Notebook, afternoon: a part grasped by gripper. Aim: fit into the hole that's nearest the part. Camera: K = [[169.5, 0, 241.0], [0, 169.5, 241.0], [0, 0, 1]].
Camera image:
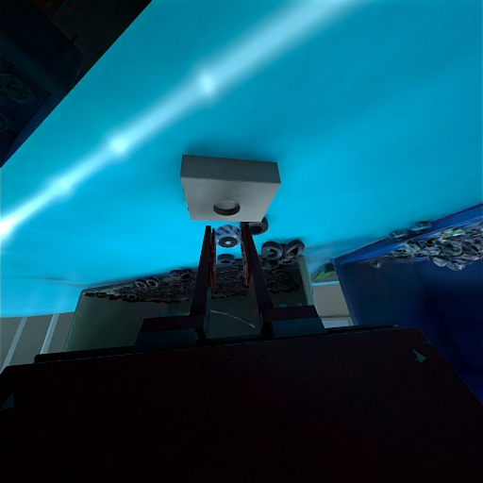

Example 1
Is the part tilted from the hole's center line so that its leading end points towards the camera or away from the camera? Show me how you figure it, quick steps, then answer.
If it were straight, the part would be seen about 64° from end-on
It's seen about 52° from end-on
Its back end leans 64 - 52 = 12° towards the camera, so its leading end points away from the camera
Answer: away
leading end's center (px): (227, 231)
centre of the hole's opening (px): (226, 208)
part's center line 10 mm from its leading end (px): (228, 240)
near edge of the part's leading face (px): (227, 223)
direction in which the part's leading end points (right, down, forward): [-0.08, -0.82, 0.56]
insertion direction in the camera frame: [-0.06, -0.92, 0.38]
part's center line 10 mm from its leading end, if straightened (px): (228, 241)
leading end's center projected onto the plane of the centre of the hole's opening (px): (227, 210)
